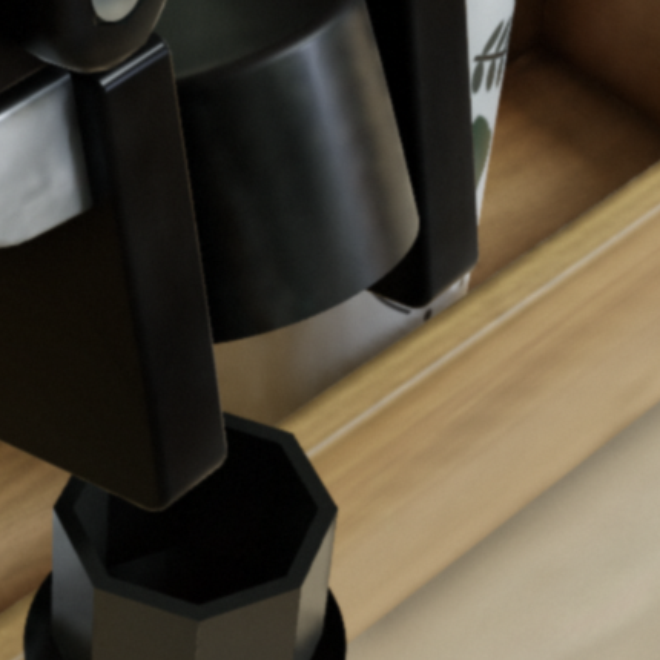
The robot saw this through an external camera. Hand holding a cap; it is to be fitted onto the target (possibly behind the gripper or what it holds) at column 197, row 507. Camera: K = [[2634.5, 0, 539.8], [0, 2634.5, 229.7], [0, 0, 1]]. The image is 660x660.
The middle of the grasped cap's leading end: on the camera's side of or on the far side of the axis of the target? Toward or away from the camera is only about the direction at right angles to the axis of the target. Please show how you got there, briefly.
Leading end at (255, 261), target at (197, 507)
Gap along the axis ≈ 14.7 mm
Pushed straight on, it lands at (243, 391)
Its miss has a component of 119.6 px away from the camera
Scale that way ≈ 9.62 px/mm
Offset = 119.6 / 9.62 = 12.4 mm
Answer: far side
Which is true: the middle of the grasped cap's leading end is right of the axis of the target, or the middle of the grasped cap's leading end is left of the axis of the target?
right
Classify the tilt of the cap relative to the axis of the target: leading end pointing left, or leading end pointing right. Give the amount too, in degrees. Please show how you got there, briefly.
Leading end at (255, 261)
20 mm back along its center line: (179, 22)
If it were straight, that would be at (272, 62)
The difference has a component of 96.4 px left
At about 13.95 px/mm, that's 96.4 / 13.95 = 6.9 mm
Its top leans asin(6.9 / 20) = 20° that way, so its leading end points right
Answer: right, 20°
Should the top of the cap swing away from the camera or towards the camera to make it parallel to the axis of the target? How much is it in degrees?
towards, 20°
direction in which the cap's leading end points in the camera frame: [0.23, 0.88, 0.42]
